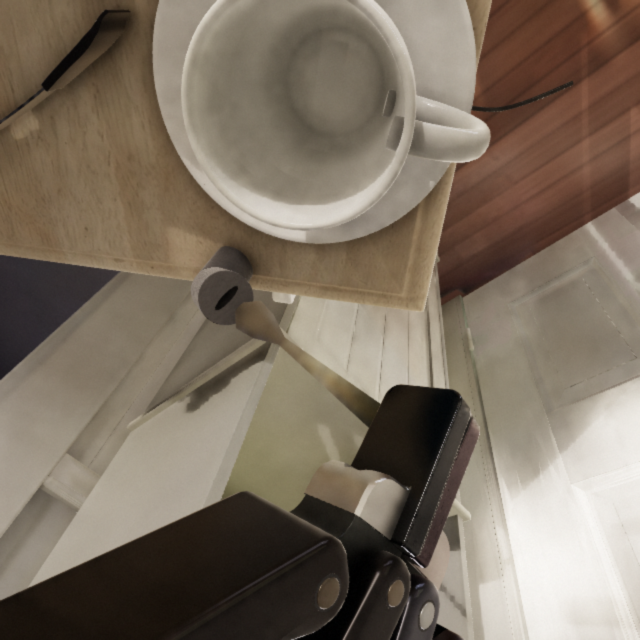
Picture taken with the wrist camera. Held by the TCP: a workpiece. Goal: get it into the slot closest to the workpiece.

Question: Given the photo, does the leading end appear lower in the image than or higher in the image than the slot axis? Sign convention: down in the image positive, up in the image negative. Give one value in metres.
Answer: 0.001

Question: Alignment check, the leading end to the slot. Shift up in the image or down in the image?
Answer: up

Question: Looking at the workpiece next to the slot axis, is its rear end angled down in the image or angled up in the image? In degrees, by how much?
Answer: 6 deg down

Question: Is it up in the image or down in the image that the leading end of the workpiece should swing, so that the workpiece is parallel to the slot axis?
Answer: down

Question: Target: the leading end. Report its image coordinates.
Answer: [239, 307]

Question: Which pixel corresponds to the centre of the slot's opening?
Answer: [226, 298]

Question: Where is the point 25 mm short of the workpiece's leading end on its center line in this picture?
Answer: [254, 319]

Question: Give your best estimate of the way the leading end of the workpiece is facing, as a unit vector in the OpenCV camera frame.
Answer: [-0.44, -0.25, 0.86]

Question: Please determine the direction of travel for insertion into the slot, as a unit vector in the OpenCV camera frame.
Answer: [-0.35, -0.15, 0.92]

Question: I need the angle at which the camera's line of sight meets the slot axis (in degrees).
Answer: 11

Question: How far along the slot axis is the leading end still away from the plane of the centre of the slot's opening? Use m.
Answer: Can't tell exactly when looking along the axis: probably 0.018 to 0.047 m. A look from the side would settle it.

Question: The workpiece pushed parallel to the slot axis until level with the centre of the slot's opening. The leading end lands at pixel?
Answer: [228, 300]

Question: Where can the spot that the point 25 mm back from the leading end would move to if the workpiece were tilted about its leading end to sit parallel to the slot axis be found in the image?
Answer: [249, 313]
